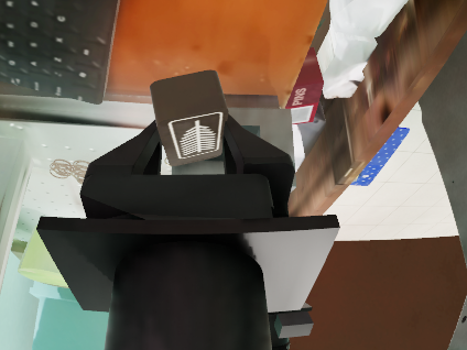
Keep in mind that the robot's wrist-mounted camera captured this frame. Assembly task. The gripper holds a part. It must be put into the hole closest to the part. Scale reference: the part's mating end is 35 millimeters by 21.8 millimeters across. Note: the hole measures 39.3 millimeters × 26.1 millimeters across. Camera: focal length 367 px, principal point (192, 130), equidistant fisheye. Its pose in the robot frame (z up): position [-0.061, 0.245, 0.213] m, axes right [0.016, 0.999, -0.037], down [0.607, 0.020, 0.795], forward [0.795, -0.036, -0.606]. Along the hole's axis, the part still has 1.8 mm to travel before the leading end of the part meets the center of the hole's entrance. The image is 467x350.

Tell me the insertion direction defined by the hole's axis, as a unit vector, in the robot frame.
[0.96, 0.00, -0.28]

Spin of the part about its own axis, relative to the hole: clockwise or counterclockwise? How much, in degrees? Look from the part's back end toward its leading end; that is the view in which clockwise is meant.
counterclockwise, 14 degrees

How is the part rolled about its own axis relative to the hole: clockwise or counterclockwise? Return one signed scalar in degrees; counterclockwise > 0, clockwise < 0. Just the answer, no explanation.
14

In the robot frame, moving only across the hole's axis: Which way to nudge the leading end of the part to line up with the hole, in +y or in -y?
+y

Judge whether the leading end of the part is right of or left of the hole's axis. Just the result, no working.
left

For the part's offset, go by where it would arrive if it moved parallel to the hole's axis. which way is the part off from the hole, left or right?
left

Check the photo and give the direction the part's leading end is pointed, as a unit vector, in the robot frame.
[0.96, 0.02, -0.27]

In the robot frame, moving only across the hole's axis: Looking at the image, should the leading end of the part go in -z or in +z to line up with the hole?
-z

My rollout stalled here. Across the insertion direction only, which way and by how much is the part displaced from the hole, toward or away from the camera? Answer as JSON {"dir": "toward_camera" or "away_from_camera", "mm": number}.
{"dir": "toward_camera", "mm": 5.3}

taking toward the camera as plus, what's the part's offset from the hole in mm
+5.3 mm
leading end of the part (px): (192, 146)
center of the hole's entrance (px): (232, 143)
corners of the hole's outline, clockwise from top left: (203, 124), (259, 125), (261, 161), (202, 160)
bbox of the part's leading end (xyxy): [167, 127, 218, 166]
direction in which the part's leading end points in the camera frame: [0.04, 0.37, 0.93]
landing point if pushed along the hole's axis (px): (192, 147)
